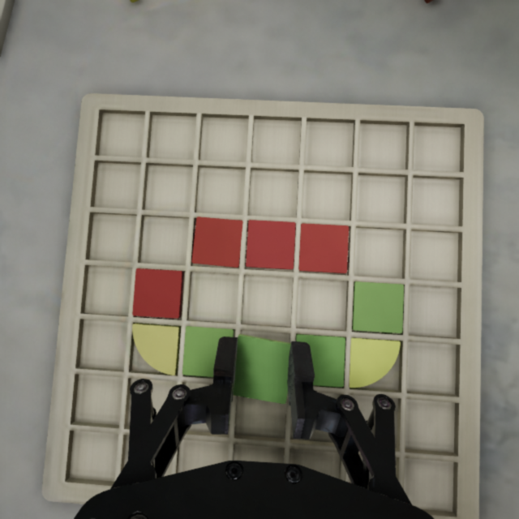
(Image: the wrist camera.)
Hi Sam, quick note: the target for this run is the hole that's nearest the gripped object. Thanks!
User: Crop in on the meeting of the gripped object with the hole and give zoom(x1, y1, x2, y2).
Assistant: zoom(210, 270, 350, 410)
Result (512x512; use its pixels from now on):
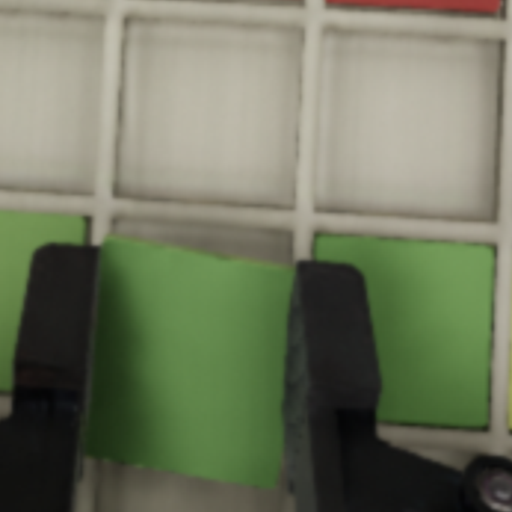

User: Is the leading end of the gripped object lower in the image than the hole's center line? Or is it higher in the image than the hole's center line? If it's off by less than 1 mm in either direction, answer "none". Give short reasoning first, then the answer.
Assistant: Leading end at [188, 355], hole at [197, 316]
Gap along the axis ≈ 25.5 mm
Pushed straight in, it lands at [193, 306]
Its miss has a component of 10.7 px toward the top of the picture
Scale that way ≈ 7.03 px/mm
Offset = 10.7 / 7.03 = 1.5 mm
So: Higher

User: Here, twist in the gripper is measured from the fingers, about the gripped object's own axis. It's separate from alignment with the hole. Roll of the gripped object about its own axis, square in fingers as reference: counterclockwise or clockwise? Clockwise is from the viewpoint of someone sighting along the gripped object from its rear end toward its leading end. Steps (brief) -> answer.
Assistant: Across its leading end, its midline runs from [84, 336] to [291, 373]
Square in the fingers, that would run from [83, 348] to [292, 361]
So it's rolled about 6° clockwise
So: Clockwise

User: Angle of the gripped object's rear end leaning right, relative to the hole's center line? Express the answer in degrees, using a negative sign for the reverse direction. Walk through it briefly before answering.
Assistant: Leading end at [188, 355]
10 mm back along its center line: [191, 378]
If it were straight, that would be at [185, 379]
The difference has a component of 5.7 px right
At about 8.77 px/mm, that's 5.7 / 8.77 = 0.6 mm
Its rear end leans asin(0.6 / 10) = 3° that way, so its leading end points left
So: 3

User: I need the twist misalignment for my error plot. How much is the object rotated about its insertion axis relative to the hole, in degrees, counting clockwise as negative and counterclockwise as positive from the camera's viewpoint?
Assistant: -7°

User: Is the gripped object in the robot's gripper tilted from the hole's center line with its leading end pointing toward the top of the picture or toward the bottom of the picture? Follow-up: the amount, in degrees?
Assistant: Down, 1 deg

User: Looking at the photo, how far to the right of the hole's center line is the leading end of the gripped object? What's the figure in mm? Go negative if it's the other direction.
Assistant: -0.6

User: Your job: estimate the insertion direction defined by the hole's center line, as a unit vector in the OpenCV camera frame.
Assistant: [0.04, 0.06, 1.00]

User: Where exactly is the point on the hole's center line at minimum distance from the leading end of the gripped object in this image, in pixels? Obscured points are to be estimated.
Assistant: [192, 367]
